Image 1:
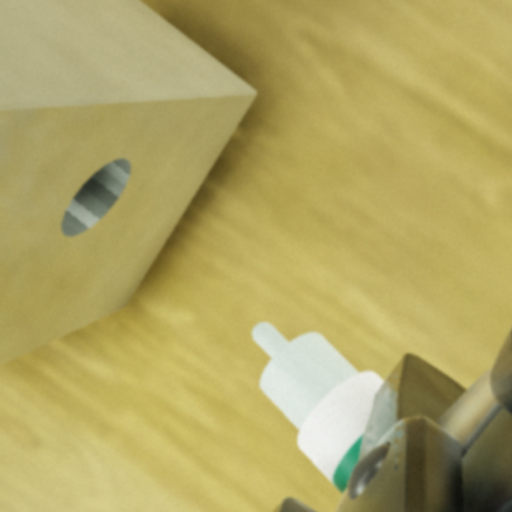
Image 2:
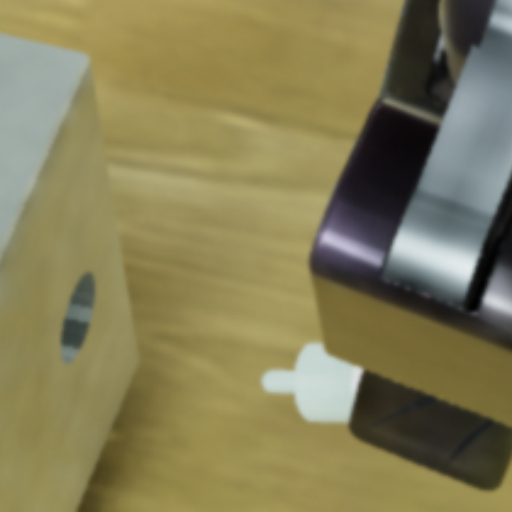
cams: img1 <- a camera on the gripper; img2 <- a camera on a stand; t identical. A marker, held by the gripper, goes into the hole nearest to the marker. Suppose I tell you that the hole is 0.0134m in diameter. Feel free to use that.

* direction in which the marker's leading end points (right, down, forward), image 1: [-0.68, -0.64, 0.35]
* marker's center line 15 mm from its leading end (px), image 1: [325, 397]
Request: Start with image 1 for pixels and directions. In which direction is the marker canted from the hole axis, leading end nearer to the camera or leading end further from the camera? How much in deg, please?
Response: further, 20°
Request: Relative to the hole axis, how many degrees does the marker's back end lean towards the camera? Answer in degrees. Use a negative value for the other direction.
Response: 20
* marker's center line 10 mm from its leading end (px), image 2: [326, 382]
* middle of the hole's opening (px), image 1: [97, 197]
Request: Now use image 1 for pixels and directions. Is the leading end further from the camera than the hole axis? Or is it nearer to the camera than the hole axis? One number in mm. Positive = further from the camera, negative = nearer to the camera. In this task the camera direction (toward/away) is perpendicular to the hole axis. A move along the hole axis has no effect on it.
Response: 2.2
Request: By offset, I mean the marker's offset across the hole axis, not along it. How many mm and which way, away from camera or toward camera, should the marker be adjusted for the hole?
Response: 2.2 mm toward the camera.
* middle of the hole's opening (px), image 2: [78, 317]
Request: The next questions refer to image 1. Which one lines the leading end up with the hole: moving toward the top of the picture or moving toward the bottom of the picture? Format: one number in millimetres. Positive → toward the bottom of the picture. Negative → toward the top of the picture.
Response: -0.4
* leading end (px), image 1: [256, 326]
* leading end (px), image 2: [263, 381]
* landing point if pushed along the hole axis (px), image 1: [99, 203]
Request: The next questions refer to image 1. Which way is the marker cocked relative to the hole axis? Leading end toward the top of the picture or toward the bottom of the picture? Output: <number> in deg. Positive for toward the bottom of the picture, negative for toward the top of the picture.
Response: -7
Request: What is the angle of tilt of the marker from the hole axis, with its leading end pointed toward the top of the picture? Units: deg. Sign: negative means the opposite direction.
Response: 7
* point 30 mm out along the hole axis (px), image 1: [267, 330]
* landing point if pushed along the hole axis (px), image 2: [75, 332]
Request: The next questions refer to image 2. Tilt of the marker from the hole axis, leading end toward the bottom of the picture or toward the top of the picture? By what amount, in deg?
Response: down, 12°
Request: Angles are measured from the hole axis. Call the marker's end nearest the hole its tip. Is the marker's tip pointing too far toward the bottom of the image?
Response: Yes
